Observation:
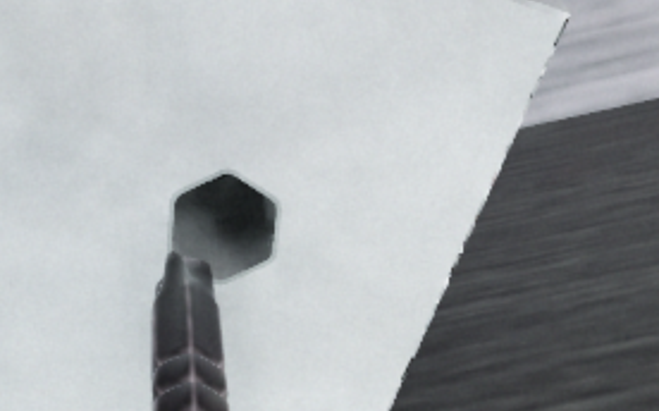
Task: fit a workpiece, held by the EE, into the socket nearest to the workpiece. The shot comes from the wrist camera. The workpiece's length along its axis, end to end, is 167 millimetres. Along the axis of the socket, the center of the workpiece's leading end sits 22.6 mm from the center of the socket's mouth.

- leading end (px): (181, 260)
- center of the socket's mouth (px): (223, 228)
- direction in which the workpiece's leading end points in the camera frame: [-0.03, -0.52, 0.86]
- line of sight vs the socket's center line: 23.0 degrees
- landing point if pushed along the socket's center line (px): (180, 167)

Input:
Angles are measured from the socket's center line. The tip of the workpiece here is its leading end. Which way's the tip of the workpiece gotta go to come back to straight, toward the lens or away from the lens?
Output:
Toward

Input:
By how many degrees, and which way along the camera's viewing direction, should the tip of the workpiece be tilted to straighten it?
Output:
3.1° toward the camera

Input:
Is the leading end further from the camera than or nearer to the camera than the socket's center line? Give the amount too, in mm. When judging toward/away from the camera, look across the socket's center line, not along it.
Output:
7 mm nearer

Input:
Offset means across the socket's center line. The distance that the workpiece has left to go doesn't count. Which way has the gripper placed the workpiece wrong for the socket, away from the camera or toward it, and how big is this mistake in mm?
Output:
Toward the camera, 7 mm.
